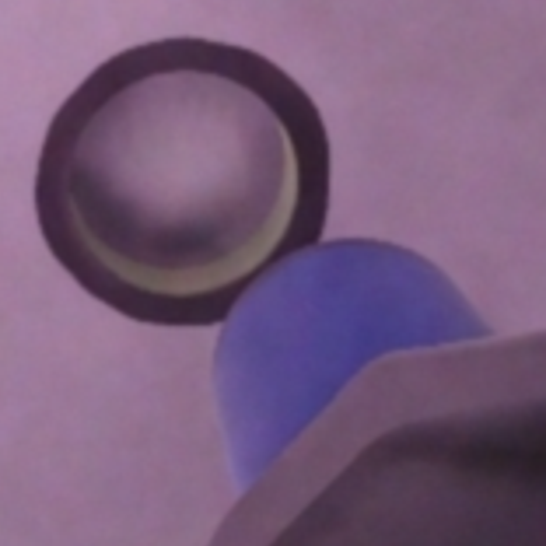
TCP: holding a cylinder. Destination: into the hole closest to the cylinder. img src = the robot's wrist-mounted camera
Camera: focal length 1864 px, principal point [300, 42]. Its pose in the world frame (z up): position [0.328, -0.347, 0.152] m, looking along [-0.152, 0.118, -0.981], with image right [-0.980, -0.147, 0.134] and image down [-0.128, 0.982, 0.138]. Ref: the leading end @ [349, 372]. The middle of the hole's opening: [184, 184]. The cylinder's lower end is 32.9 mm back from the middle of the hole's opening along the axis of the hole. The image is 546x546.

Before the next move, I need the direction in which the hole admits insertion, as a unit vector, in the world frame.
[0.00, 0.00, -1.00]
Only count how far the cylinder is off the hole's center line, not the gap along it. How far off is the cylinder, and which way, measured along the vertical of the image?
4 mm toward the bottom
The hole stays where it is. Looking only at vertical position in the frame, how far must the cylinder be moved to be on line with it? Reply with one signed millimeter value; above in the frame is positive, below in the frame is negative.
+4 mm
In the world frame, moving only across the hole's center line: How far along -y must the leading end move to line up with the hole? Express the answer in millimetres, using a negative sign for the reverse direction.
3
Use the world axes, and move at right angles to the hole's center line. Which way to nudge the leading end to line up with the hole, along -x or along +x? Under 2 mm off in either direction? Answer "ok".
+x
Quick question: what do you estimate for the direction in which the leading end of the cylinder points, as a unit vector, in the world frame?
[-0.02, 0.02, -1.00]
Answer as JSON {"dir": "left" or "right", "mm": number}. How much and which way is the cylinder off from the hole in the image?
{"dir": "right", "mm": 7}
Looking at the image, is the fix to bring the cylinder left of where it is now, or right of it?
The fix is to bring it left.
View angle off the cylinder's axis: 19.0 deg
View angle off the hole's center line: 13.0 deg
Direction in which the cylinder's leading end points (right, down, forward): [-0.12, -0.12, 0.99]
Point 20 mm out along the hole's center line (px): [207, 251]
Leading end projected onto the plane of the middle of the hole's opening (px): [279, 236]
